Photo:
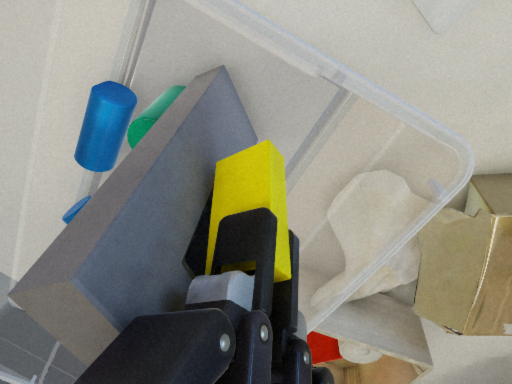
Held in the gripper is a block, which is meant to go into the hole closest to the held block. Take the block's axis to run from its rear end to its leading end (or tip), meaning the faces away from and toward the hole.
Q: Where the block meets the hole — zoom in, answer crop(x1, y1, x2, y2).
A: crop(80, 70, 360, 350)
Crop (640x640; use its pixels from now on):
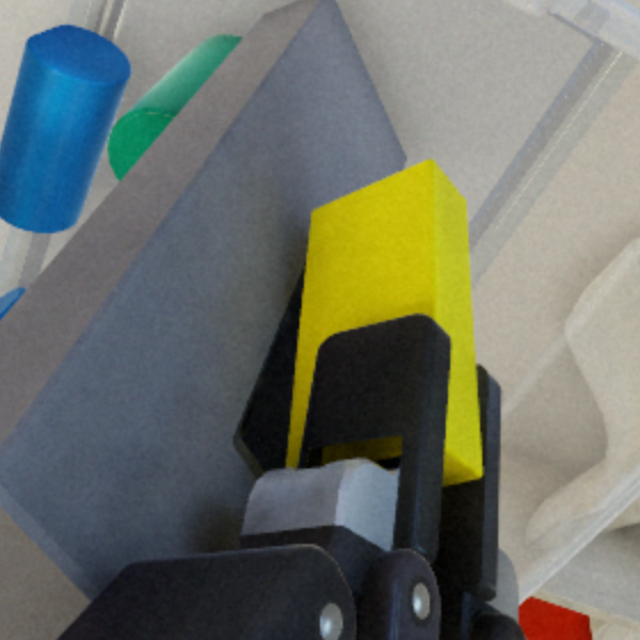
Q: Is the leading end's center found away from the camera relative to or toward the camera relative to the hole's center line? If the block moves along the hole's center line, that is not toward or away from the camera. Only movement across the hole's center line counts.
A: Toward
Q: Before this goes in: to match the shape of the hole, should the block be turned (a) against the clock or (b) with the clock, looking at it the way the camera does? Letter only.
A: b
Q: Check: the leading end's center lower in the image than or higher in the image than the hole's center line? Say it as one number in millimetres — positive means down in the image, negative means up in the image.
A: 0.1
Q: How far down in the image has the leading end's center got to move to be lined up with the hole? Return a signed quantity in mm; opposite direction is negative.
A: -0.1
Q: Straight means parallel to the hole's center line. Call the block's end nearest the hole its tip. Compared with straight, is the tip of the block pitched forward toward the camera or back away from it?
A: The tip is pitched back away from the camera.
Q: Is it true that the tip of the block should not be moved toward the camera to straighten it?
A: No
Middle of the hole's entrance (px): (308, 351)
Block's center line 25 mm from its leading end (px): (437, 309)
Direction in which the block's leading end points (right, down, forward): [-0.85, 0.32, 0.42]
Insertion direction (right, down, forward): [-0.91, 0.25, 0.32]
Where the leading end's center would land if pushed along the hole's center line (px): (292, 356)
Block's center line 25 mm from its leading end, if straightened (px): (445, 317)
